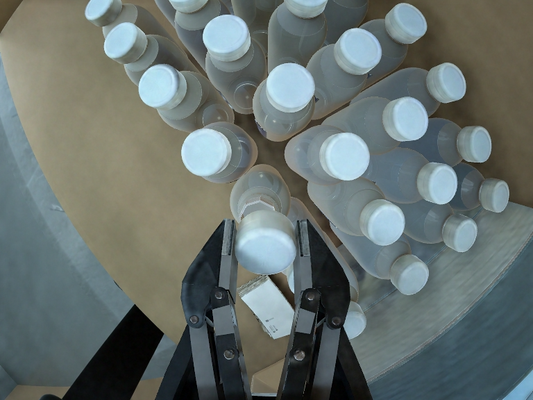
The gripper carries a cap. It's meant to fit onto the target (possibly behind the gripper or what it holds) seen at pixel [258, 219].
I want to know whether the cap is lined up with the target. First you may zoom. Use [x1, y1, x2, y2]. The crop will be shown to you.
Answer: [210, 180, 330, 300]
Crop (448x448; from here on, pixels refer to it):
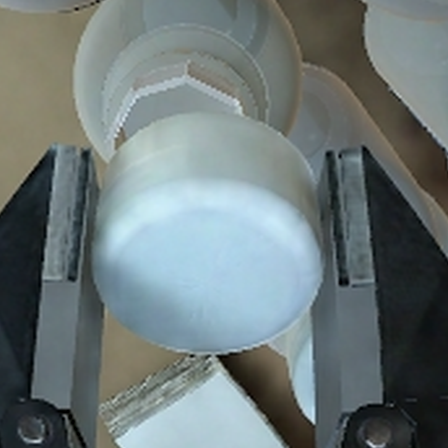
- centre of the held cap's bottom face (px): (208, 200)
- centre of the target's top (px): (180, 148)
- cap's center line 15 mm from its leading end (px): (207, 267)
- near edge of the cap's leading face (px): (216, 108)
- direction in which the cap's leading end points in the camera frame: [0.01, -0.50, 0.87]
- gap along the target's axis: 28.1 mm
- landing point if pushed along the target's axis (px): (209, 149)
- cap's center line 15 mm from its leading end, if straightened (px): (208, 235)
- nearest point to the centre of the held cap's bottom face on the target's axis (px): (173, 199)
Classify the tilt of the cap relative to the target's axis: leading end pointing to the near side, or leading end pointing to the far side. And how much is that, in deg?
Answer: near side, 19°
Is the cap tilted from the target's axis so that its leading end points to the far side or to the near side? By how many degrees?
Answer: near side, 19°
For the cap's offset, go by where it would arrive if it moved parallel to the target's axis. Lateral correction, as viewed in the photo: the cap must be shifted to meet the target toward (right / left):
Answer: Left
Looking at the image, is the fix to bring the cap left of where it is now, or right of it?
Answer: The fix is to bring it left.
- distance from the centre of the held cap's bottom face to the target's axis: 5.2 mm
